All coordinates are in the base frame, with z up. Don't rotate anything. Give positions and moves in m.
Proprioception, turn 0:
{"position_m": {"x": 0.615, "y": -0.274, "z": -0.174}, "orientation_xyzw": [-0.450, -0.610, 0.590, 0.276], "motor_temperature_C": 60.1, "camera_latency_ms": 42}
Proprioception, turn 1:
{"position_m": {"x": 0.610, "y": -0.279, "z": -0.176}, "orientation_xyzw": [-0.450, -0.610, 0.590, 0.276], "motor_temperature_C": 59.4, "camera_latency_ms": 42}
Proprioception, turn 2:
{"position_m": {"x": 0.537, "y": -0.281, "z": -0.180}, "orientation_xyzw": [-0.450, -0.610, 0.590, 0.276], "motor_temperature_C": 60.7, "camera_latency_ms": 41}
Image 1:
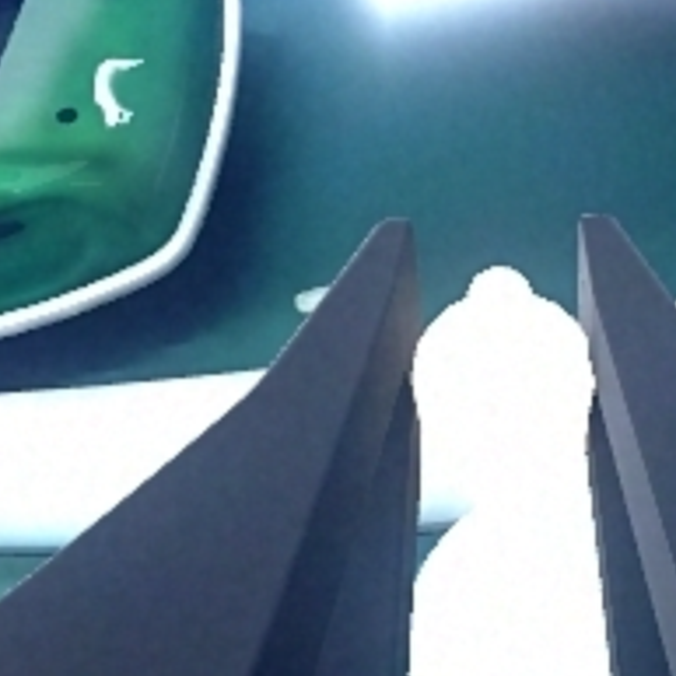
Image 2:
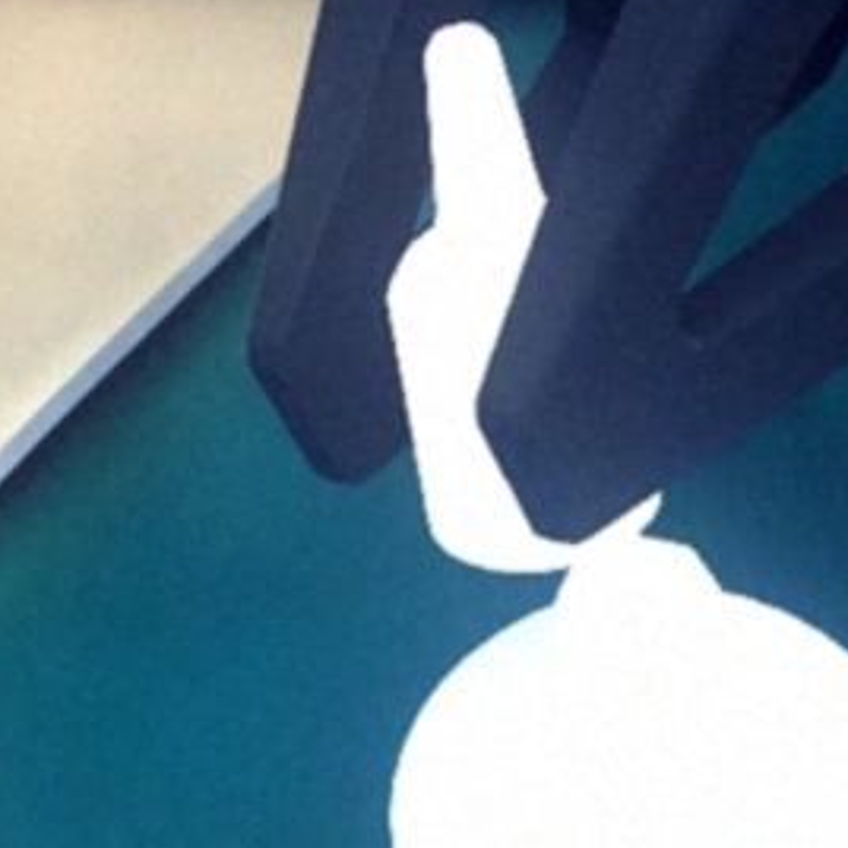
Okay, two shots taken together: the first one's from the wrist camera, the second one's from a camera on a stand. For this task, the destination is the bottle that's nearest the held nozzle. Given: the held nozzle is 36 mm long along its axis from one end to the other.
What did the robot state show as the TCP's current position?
{"x": 0.537, "y": -0.281, "z": -0.180}
